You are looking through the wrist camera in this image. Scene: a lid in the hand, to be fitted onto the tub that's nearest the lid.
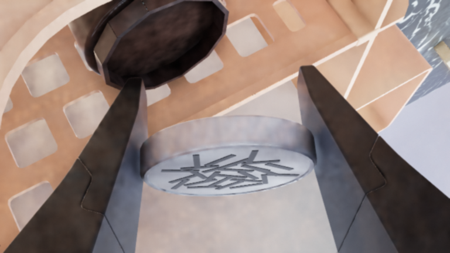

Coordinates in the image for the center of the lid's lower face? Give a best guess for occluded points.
(226,146)

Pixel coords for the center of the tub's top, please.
(168,47)

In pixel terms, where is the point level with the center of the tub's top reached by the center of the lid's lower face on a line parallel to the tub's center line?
(168,52)

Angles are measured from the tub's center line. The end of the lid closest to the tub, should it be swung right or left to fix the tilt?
It should be swung left.

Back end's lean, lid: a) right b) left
b

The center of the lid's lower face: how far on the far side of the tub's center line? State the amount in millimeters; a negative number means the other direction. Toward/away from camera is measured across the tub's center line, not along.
2
